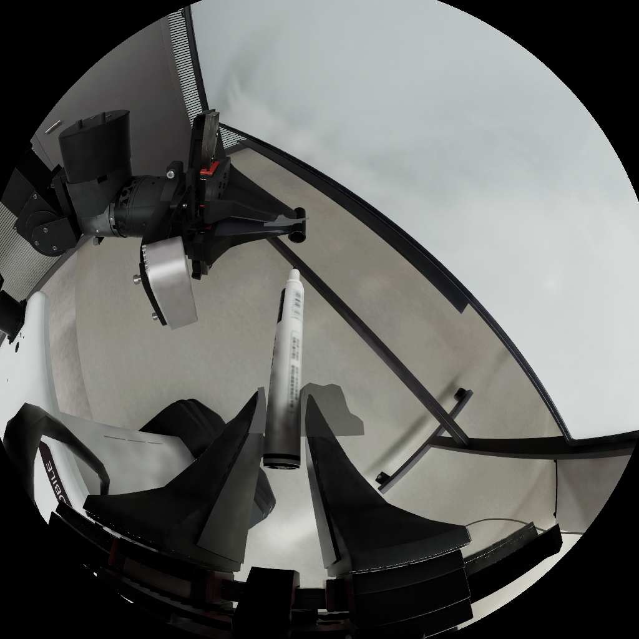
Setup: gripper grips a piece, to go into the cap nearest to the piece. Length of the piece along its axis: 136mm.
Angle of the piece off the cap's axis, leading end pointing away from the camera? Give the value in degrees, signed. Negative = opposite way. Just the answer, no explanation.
14
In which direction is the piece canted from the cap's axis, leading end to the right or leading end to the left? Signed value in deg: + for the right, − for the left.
1
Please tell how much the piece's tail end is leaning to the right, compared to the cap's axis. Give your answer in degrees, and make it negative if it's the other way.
-1
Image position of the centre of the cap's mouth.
(297, 237)
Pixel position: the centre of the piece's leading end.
(295, 266)
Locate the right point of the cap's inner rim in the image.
(304, 237)
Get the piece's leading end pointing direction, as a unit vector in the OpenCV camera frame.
[-0.02, -0.74, 0.67]
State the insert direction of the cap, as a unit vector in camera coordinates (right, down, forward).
[-0.01, -0.89, 0.46]
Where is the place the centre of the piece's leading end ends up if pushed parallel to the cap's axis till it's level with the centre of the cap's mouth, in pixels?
(297, 238)
